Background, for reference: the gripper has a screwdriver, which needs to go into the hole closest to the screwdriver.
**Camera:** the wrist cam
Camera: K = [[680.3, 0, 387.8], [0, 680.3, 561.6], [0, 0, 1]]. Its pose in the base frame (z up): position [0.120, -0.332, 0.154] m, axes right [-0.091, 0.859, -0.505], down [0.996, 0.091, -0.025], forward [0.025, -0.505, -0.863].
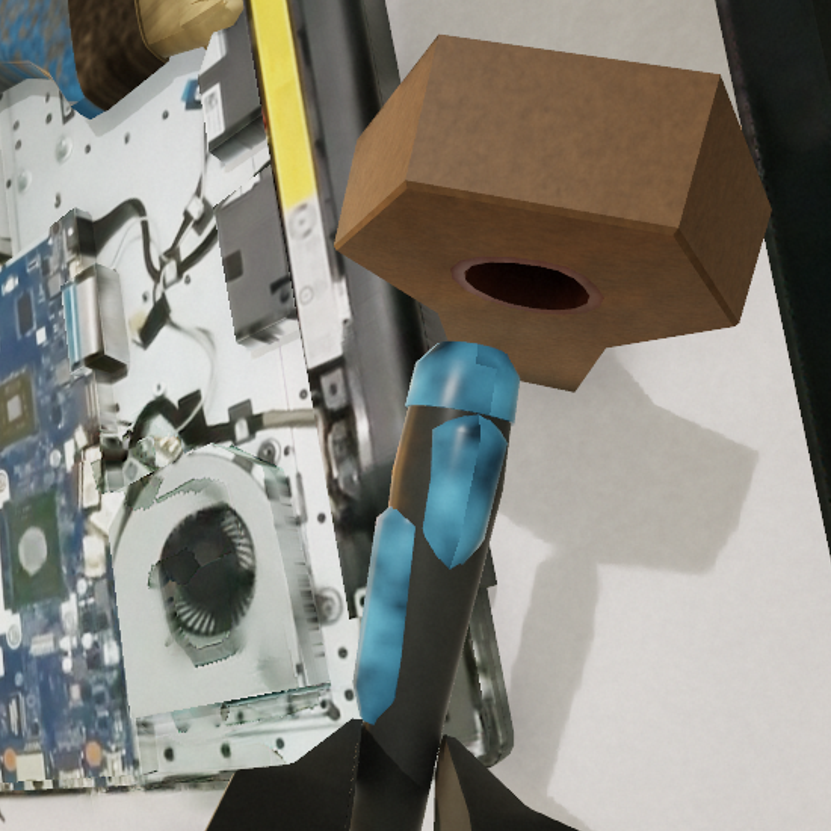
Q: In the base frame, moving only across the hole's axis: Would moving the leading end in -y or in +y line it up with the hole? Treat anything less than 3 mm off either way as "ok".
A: +y
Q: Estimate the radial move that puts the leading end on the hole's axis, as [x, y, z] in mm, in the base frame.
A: [0.8, 4.6, -2.4]
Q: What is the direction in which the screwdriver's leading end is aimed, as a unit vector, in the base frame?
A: [-0.99, 0.12, 0.04]
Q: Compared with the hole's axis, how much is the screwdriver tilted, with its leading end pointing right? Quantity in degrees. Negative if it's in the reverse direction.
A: -3
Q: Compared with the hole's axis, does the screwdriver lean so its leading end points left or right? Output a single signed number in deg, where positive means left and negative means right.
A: 3
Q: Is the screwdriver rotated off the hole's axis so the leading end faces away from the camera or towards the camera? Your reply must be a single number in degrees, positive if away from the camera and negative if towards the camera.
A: -1
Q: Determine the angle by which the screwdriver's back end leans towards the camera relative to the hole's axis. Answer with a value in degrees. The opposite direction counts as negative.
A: -1
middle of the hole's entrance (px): (527, 287)
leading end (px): (471, 350)
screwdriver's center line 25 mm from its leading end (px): (439, 528)
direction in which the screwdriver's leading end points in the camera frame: [0.17, -0.98, -0.12]
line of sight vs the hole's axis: 73°
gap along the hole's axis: 10 mm
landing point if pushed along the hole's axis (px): (489, 278)
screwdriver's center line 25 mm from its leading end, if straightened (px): (428, 526)
